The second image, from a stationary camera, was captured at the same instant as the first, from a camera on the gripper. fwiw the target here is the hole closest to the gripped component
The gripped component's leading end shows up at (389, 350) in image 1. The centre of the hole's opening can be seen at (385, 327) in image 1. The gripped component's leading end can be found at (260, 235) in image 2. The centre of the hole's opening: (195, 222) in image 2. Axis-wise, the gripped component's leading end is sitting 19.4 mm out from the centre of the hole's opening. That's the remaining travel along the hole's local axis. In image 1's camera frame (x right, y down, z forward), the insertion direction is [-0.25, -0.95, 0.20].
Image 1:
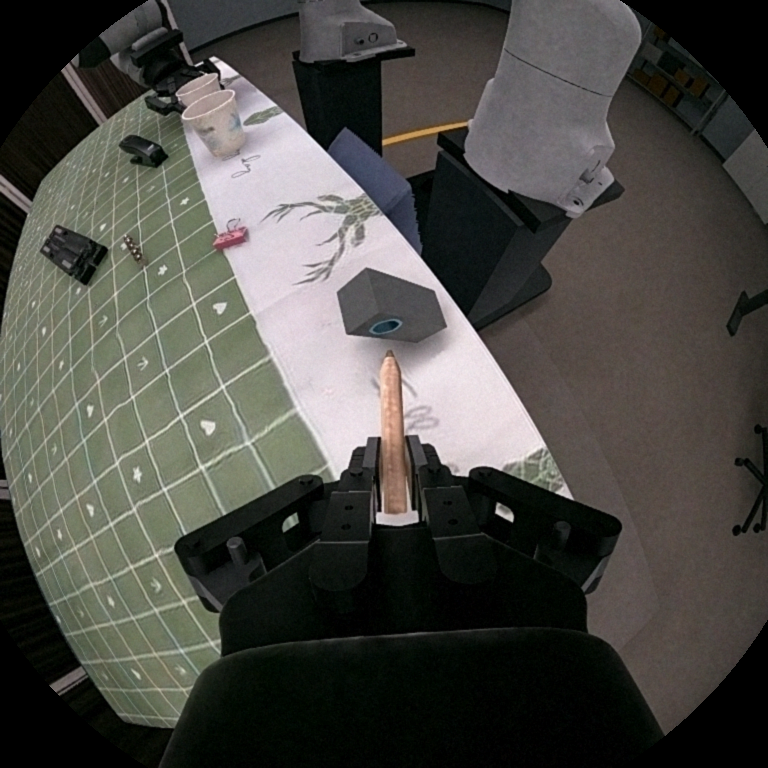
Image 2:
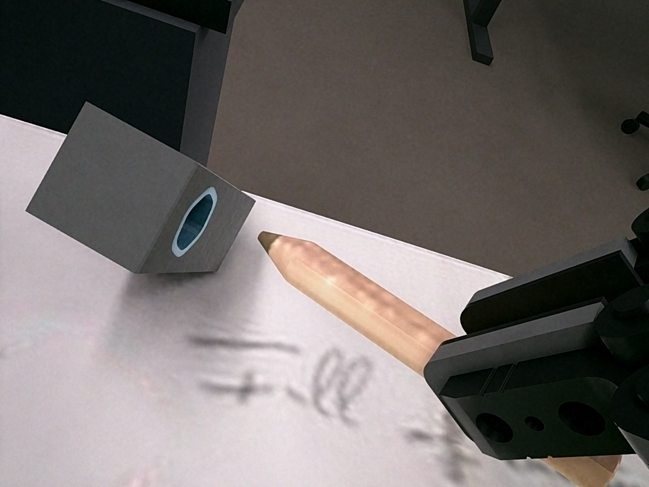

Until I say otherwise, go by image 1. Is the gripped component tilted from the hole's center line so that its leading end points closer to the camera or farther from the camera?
farther

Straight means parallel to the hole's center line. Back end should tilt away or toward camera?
away

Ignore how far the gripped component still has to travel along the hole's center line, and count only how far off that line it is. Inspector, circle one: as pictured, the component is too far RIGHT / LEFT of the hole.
Left

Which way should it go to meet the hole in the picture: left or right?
Right

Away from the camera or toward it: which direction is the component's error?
Toward the camera.

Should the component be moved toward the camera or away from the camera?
away from the camera
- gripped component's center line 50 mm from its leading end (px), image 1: (393, 437)
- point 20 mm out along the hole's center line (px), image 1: (394, 356)
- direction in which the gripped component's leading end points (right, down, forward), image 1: [-0.03, -0.95, 0.32]
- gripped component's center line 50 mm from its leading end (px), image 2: (432, 351)
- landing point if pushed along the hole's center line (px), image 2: (194, 198)
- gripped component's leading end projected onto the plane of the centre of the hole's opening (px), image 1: (381, 320)

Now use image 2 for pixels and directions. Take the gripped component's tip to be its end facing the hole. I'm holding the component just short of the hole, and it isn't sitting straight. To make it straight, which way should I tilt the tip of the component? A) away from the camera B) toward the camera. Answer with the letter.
B

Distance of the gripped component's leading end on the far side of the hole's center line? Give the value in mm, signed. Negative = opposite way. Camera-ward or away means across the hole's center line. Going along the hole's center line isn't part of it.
-10.2

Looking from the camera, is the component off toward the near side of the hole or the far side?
Near side
